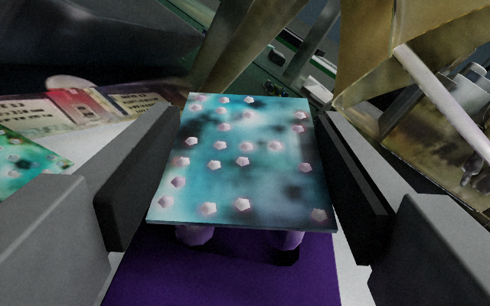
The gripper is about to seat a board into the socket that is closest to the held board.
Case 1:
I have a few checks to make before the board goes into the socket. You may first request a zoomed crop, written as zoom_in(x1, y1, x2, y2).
zoom_in(140, 76, 370, 306)
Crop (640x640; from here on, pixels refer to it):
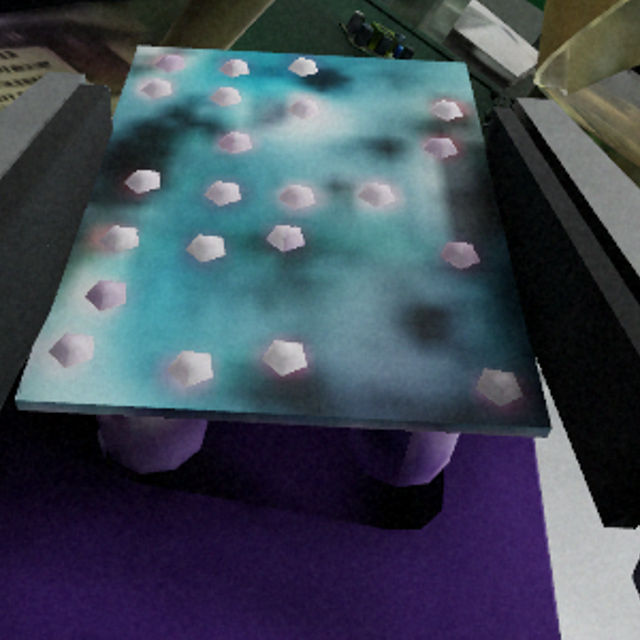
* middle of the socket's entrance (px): x=295, y=313
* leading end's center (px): x=286, y=295
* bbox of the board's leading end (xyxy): [93, 158, 453, 498]
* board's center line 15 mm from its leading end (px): x=291, y=203
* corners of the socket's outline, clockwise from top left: x=193, y=156, x=435, y=209, x=446, y=544, x=84, y=471
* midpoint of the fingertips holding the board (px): x=297, y=145
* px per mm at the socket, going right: 8.2
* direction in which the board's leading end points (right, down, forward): [-0.04, 0.72, 0.70]
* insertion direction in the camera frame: [-0.18, 0.70, 0.69]
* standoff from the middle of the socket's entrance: 3.2 mm
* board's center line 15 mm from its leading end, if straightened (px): x=312, y=205
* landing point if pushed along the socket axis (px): x=282, y=312

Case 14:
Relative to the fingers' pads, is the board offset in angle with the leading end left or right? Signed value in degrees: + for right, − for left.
0

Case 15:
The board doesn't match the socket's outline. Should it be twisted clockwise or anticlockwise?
clockwise

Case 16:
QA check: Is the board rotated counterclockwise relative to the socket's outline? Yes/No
Yes

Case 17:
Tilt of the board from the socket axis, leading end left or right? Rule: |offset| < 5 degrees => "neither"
right

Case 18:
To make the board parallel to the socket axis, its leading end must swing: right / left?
left
